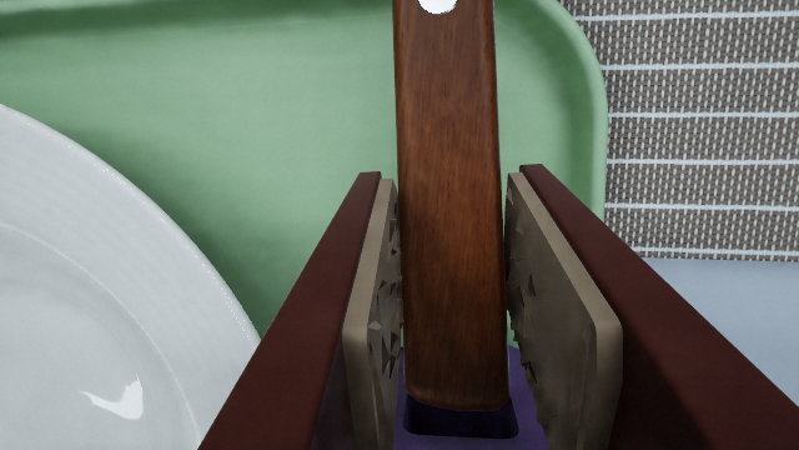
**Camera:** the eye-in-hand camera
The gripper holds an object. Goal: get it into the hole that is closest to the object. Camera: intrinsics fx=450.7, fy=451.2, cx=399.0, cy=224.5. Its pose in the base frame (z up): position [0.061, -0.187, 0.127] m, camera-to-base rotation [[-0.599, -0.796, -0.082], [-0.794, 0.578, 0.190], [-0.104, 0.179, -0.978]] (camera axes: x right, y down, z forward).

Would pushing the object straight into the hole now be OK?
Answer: Not yet. Turn the object 8 degrees counterclockwise, as seen from its back end. Shift the object 15.7 mm away from the camera. Then push it straight in.
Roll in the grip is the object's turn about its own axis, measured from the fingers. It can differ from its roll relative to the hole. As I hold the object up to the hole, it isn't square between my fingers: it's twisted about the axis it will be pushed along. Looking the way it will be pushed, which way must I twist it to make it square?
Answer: Counterclockwise
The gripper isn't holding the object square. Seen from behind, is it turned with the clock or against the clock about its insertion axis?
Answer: It's turned with the clock.
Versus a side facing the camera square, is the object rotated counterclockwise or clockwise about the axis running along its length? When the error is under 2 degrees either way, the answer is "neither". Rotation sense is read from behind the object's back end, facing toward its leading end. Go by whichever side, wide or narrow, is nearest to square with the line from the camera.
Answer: clockwise
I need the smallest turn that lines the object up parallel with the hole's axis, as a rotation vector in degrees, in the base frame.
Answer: [-1, -2, 0]
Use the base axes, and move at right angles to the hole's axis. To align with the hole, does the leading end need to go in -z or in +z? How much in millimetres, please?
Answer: 15.7 mm -z
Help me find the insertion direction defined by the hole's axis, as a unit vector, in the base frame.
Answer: [-0.83, 0.56, 0.00]
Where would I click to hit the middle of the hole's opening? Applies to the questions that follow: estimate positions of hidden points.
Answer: (458, 410)
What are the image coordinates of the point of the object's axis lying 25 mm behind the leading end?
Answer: (454, 253)
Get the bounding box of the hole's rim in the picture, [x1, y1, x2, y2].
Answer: [397, 387, 520, 440]
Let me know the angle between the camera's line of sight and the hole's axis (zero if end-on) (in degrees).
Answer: 57
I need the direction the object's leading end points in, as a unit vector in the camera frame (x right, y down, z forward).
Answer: [0.05, 0.99, 0.14]
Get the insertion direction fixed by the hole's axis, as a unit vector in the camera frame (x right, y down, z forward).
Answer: [0.05, 0.98, 0.17]
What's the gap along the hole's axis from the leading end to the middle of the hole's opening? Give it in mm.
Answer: 12.2 mm
